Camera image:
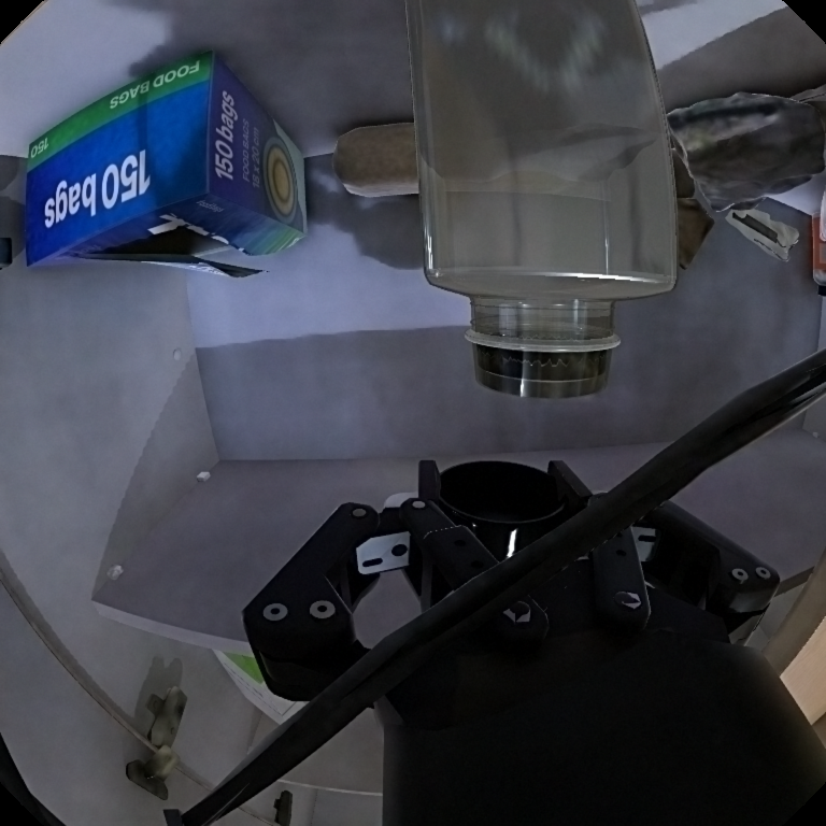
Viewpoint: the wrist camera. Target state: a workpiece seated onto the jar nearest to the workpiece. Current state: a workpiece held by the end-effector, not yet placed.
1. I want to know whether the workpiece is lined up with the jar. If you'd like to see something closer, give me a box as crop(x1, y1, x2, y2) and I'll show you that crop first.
crop(310, 210, 690, 590)
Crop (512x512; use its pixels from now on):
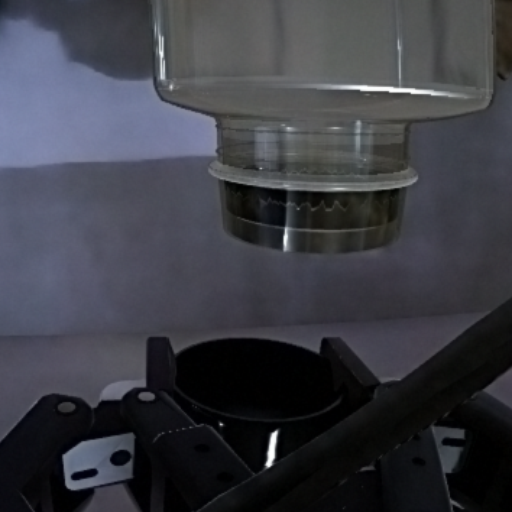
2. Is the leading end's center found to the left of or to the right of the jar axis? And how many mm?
13.1 mm left
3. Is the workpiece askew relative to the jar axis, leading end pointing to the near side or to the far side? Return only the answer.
Far side
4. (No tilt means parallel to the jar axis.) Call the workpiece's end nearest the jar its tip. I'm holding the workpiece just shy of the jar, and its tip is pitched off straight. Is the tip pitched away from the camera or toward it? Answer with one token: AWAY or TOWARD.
AWAY
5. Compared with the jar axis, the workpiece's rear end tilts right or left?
Left
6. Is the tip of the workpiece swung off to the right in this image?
Yes.
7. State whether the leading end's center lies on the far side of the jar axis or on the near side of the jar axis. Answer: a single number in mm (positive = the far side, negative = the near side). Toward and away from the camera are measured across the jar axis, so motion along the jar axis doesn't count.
-5.9
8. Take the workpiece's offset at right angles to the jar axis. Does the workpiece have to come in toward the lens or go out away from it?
out
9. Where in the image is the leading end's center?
[257, 372]
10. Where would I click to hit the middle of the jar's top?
[311, 227]
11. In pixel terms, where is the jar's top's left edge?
[222, 224]
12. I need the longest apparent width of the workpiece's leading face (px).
185
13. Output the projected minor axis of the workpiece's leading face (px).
84
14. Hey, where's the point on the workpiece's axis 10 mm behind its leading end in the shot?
[254, 402]
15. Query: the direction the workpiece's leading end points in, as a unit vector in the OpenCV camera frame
[0.02, -0.96, -0.28]
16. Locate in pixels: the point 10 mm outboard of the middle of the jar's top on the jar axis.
[309, 262]
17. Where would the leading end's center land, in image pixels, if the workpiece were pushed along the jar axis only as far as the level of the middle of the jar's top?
[262, 231]
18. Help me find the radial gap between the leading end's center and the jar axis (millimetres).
14.4
